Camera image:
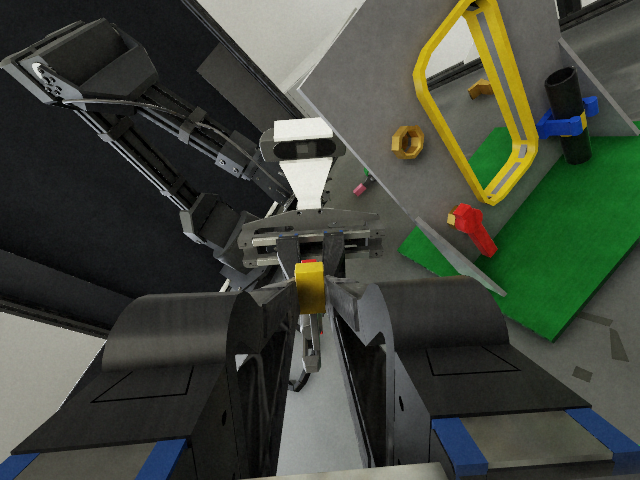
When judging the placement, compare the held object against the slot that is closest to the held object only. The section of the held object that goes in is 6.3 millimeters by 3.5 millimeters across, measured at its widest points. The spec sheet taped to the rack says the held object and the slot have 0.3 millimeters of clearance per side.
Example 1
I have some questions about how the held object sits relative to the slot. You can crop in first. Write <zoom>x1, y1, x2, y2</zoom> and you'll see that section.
<zoom>280, 290, 380, 390</zoom>
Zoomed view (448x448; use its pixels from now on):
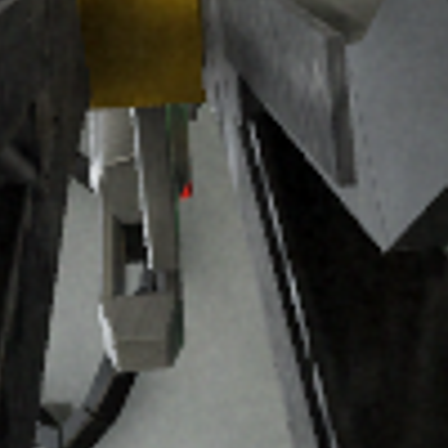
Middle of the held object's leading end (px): [165, 259]
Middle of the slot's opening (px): [138, 251]
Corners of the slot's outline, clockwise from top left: [118, 216], [157, 213], [159, 288], [118, 292]
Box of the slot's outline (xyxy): [118, 213, 159, 292]
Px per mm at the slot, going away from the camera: 7.4
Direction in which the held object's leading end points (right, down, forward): [0.06, 0.90, 0.43]
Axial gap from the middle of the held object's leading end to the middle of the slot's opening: 0.6 mm
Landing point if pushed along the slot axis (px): [166, 263]
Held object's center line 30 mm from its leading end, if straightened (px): [143, 58]
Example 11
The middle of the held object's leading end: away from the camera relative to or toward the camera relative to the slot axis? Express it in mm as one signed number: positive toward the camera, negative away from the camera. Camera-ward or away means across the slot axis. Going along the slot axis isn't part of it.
+2.1
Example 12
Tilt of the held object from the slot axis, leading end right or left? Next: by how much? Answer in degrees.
Left, 1 degree
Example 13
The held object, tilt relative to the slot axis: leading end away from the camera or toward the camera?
Toward
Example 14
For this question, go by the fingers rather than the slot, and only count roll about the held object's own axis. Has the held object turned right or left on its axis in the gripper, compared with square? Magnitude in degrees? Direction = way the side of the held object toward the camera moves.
Left, 1 degree
